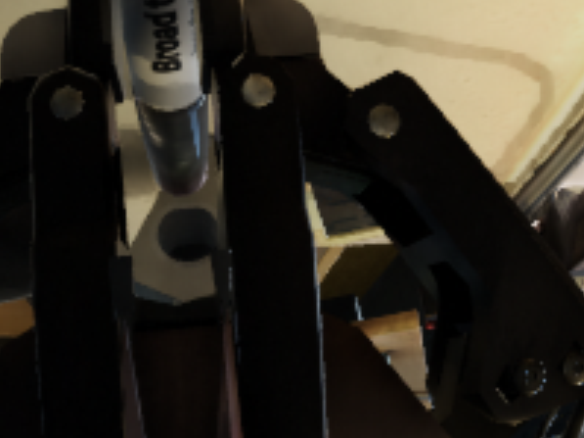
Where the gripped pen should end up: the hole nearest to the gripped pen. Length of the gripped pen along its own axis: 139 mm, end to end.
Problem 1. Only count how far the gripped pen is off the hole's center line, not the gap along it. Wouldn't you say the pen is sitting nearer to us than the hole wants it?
No
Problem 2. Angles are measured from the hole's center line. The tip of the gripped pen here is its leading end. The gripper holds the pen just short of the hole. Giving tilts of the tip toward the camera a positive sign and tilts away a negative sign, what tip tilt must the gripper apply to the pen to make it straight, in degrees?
+3°
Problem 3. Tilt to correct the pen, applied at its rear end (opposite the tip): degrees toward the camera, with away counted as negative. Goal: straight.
-3°
